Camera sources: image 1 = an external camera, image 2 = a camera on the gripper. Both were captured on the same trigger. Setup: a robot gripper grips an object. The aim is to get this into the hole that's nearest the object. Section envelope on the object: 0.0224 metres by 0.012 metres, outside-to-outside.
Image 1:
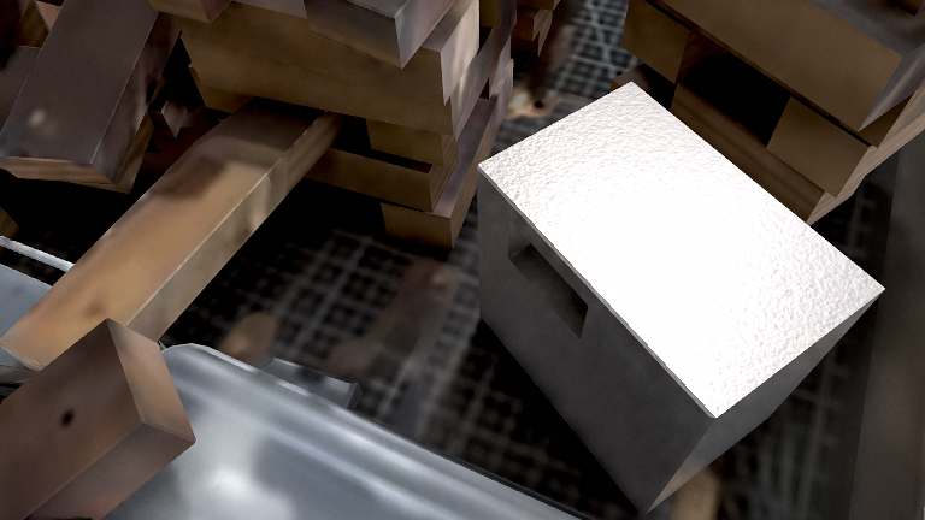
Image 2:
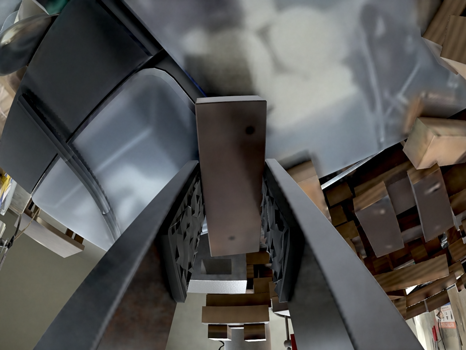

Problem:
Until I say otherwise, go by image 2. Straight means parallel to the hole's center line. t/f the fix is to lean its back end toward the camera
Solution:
true
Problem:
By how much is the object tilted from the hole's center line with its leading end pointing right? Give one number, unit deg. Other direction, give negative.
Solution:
-2
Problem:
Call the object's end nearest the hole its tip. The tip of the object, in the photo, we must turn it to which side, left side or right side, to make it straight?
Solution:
right
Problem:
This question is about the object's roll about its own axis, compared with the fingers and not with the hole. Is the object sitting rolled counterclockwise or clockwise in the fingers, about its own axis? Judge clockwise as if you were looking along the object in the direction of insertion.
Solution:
counterclockwise
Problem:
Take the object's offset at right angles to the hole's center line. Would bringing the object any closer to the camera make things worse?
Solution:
Yes
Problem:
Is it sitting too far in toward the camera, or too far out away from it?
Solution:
Too far in toward the camera
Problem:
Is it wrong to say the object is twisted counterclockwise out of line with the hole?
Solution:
No
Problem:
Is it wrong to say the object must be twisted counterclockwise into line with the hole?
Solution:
Yes
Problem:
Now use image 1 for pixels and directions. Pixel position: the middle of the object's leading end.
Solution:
x=152, y=377
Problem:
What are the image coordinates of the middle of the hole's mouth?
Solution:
x=544, y=279
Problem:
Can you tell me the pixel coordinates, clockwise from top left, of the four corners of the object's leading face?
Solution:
x=107, y=315, x=158, y=343, x=198, y=442, x=144, y=420
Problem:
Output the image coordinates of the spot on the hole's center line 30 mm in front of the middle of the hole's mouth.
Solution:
x=415, y=360
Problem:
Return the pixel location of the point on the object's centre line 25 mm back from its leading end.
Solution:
x=26, y=478
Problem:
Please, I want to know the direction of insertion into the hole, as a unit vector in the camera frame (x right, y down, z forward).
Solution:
[0.82, -0.48, 0.29]
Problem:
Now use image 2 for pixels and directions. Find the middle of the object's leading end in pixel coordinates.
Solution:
x=233, y=245
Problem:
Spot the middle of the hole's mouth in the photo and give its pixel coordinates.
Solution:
x=216, y=266
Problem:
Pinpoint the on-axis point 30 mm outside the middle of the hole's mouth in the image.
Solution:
x=212, y=250
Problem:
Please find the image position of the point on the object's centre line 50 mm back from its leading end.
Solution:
x=230, y=145
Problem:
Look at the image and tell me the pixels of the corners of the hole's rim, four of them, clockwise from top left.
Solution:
x=201, y=258, x=231, y=258, x=231, y=274, x=200, y=274
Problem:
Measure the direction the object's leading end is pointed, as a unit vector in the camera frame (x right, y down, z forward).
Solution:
[0.02, 0.88, 0.47]
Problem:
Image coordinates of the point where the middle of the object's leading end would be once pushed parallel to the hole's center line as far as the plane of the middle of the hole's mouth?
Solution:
x=235, y=285
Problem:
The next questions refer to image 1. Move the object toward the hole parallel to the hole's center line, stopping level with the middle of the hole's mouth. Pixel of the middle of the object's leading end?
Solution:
x=502, y=182
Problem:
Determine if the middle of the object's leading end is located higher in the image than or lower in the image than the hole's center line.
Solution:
higher
